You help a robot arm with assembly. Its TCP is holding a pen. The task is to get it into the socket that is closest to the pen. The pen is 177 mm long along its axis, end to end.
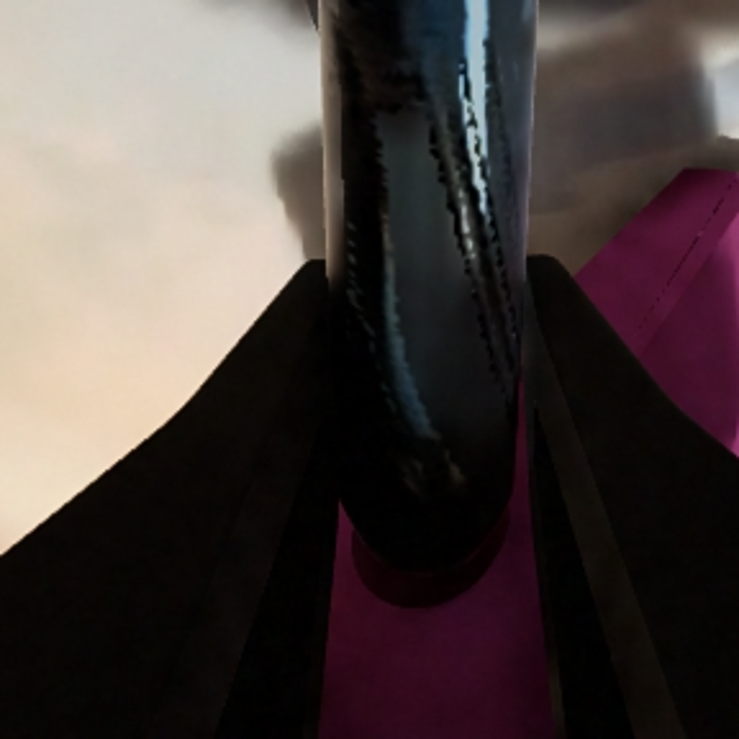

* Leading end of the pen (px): (422,524)
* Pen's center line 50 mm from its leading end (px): (417,49)
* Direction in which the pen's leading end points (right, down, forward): [0.01, 0.95, 0.32]
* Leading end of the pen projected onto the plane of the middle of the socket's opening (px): (456,616)
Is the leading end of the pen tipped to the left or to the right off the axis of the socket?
Left
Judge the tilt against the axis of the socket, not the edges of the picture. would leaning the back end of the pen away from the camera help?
no
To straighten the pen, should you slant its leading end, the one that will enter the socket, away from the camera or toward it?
away
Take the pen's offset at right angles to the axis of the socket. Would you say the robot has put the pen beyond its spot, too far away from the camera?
No
